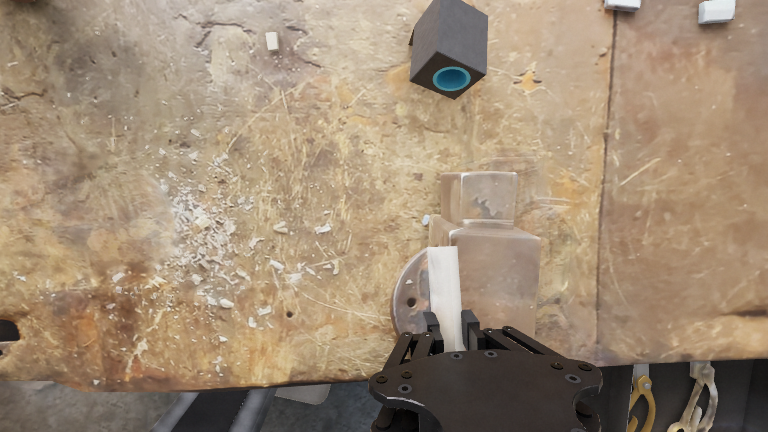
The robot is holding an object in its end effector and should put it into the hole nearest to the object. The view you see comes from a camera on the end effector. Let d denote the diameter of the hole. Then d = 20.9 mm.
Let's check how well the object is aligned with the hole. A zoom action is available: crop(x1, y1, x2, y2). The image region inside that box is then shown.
crop(230, 10, 590, 370)
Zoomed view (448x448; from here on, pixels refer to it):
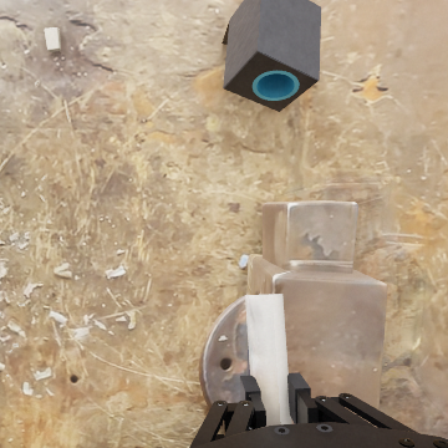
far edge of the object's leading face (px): (263, 293)
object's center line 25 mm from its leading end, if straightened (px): (260, 345)
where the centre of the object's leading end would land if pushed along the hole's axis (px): (275, 86)
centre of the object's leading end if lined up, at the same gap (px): (263, 293)
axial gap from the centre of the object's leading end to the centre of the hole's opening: 118.8 mm

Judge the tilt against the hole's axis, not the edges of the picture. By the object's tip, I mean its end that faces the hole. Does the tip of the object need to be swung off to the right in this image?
Yes.

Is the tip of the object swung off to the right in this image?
No.
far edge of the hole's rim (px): (274, 98)
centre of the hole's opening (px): (275, 86)

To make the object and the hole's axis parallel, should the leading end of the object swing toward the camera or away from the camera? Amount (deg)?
away, 12 deg
